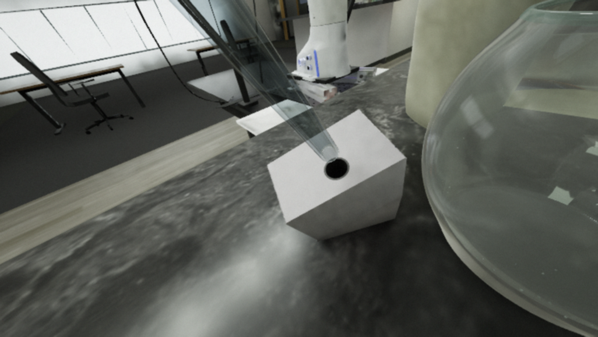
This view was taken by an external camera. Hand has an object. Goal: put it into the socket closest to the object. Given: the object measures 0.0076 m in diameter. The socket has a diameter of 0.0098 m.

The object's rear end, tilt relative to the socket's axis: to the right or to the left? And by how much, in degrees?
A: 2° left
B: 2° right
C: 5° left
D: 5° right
C
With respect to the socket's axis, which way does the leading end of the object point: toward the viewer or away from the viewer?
away
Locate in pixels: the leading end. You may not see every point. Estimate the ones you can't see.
(329, 153)
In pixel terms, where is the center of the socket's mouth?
(336, 168)
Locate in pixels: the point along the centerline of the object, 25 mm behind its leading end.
(305, 121)
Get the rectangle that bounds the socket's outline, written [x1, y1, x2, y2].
[325, 158, 347, 178]
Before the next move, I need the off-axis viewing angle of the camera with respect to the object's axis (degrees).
26
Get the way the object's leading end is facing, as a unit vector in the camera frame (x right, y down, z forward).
[0.42, 0.28, 0.87]
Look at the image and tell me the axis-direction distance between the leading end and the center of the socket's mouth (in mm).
12.3
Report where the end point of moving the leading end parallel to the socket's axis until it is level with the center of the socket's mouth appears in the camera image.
(336, 168)
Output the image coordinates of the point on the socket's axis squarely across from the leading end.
(328, 153)
